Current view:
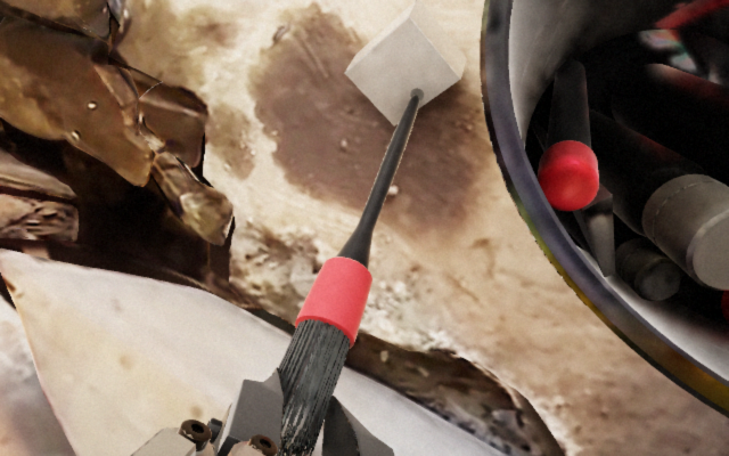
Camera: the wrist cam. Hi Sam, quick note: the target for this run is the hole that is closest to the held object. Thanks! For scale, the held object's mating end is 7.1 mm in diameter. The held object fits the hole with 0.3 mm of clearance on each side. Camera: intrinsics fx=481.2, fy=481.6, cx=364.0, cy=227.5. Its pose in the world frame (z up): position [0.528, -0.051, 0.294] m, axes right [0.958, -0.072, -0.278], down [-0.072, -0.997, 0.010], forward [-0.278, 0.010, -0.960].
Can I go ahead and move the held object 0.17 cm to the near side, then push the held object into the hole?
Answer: Not yet. Swing the held object's back end 4° to the near side, pivoting on its leading end. Then make that move, and push it straight in.
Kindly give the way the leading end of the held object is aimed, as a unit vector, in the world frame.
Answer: [0.15, 0.71, -0.69]
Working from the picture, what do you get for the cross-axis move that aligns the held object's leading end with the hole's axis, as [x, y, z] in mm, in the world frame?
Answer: [0.9, 1.1, 1.1]
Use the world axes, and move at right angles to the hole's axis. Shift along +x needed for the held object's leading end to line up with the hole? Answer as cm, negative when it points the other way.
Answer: 0.09
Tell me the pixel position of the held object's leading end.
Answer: (416, 97)
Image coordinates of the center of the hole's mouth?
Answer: (417, 94)
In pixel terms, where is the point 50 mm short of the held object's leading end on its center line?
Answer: (393, 155)
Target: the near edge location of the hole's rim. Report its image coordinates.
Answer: (419, 88)
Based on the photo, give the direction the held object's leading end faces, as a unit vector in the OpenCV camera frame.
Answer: [0.28, -0.72, 0.63]
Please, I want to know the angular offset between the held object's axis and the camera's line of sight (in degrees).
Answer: 35°
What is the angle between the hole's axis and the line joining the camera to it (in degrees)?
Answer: 30°
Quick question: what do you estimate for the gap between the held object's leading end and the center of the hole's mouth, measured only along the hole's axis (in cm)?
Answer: 0.02 cm
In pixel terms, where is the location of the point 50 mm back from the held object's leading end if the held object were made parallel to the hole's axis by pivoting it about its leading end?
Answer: (396, 149)
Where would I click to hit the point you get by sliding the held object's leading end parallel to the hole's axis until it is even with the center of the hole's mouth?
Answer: (416, 97)
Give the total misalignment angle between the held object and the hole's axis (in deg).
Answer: 4°
